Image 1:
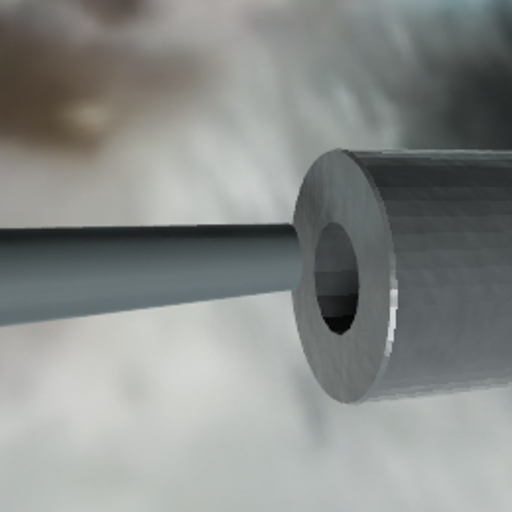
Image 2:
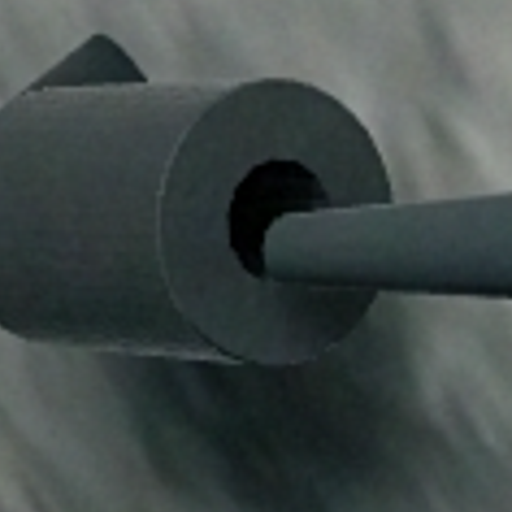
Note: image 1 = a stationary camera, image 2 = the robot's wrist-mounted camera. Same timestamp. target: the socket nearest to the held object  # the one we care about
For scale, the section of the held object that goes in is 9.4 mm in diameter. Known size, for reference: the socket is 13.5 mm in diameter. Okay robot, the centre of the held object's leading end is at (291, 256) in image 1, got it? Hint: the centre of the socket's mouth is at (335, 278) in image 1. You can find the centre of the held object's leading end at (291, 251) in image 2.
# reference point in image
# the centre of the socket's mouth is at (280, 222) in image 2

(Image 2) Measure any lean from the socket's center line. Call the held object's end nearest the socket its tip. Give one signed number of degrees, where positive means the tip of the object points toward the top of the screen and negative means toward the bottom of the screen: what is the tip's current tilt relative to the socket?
-2
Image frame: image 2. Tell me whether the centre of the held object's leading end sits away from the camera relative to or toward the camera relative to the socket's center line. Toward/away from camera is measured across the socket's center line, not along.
Toward
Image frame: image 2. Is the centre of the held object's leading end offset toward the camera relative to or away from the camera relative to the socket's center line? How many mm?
Toward, 3.0 mm
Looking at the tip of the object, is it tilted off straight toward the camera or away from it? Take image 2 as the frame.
Toward
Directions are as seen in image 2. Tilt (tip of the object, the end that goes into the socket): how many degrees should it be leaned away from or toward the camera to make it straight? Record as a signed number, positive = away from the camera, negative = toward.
4°
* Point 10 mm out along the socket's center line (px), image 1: (254, 282)
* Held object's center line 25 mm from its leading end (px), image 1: (58, 273)
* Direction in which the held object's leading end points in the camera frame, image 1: [0.89, -0.12, 0.44]
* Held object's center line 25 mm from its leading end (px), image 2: (455, 246)
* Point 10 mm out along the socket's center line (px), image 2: (335, 223)
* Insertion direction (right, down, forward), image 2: [-0.62, 0.02, 0.78]
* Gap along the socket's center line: 6.6 mm
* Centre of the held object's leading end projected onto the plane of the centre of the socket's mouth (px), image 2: (255, 249)
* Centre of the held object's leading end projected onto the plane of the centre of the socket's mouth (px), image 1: (345, 254)
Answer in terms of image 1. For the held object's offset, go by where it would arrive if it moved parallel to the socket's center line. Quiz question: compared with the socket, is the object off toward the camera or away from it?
Toward it
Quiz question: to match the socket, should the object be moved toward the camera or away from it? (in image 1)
Away from it
